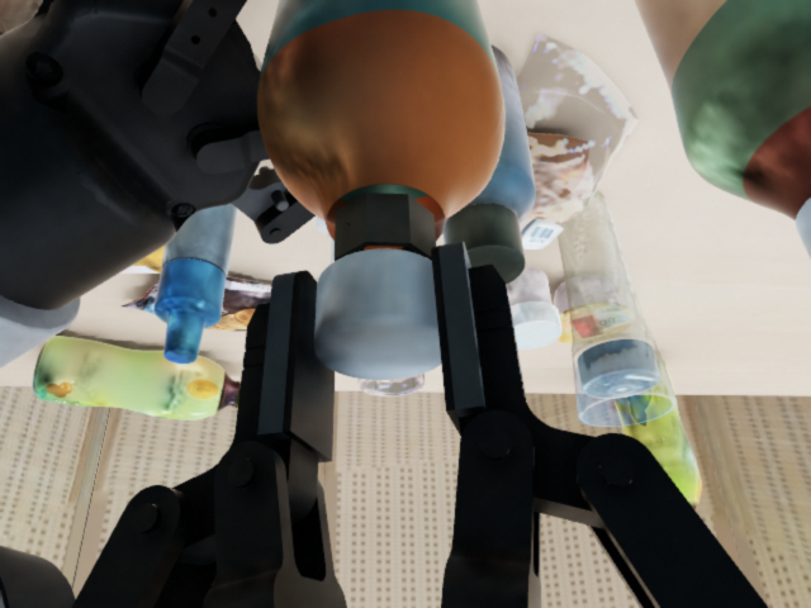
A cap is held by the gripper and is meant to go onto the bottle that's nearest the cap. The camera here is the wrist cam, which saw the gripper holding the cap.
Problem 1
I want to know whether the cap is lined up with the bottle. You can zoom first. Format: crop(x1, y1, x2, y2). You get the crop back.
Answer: crop(270, 210, 450, 390)
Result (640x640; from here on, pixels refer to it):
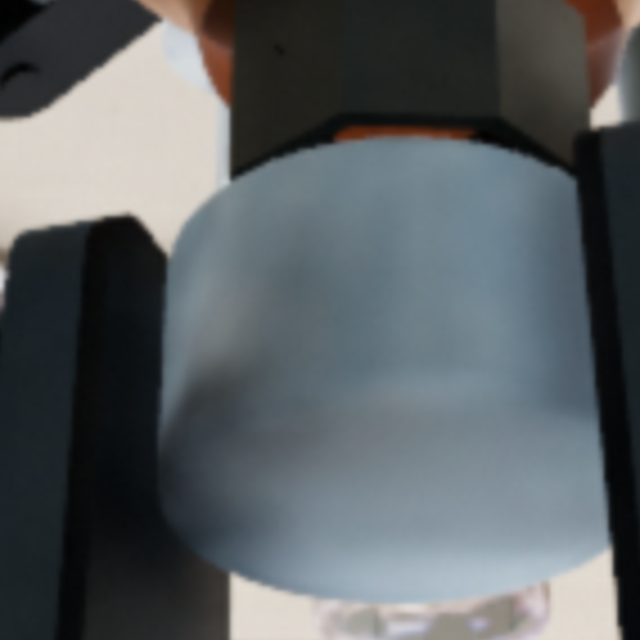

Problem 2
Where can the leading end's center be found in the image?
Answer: (401, 267)

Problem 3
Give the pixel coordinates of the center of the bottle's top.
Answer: (409, 222)

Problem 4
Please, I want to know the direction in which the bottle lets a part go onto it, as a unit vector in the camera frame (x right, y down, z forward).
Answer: [-0.04, -0.86, 0.51]

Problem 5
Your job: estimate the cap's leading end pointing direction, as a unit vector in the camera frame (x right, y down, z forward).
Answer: [-0.04, -0.85, 0.52]

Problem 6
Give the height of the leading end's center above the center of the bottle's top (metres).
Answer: 0.0019 m

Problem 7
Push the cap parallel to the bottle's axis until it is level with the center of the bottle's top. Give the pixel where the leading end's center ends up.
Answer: (401, 242)

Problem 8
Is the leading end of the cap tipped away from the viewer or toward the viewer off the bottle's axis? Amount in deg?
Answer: 0 degrees

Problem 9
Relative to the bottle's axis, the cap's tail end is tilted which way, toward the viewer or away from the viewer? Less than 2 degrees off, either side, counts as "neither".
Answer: neither

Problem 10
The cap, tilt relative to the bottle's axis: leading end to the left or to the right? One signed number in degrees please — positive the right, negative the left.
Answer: 0

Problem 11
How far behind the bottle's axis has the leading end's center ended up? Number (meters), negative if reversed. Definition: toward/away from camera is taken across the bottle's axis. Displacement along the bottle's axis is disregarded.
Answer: 0.0023

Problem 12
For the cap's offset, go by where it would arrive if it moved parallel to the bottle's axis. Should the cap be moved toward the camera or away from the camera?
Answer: toward the camera
